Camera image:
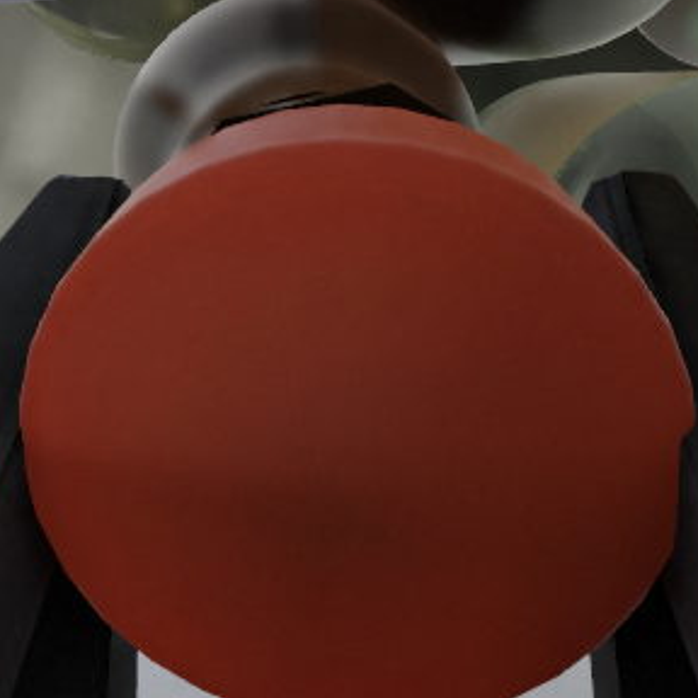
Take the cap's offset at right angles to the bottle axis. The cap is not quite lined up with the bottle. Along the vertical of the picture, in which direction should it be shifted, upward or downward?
Upward

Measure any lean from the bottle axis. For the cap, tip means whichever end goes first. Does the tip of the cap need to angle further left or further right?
Further left

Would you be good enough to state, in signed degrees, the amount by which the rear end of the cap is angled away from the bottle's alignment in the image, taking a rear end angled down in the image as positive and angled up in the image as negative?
+7.0°
